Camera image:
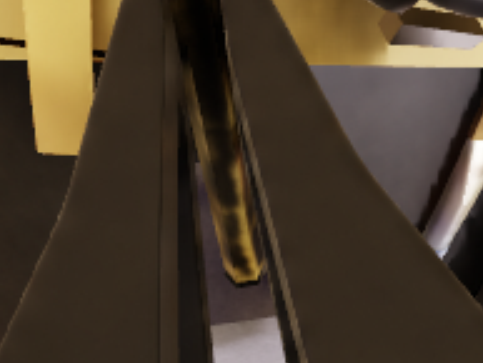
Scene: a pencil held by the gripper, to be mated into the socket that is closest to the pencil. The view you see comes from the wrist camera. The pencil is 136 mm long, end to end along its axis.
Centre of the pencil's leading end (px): (244, 266)
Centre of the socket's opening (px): (245, 271)
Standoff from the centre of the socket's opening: 3.6 mm
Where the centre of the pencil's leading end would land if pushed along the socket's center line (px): (246, 278)

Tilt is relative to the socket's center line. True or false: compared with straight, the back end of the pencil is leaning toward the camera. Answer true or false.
true

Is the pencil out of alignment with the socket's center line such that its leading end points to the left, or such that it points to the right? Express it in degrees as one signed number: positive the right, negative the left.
0
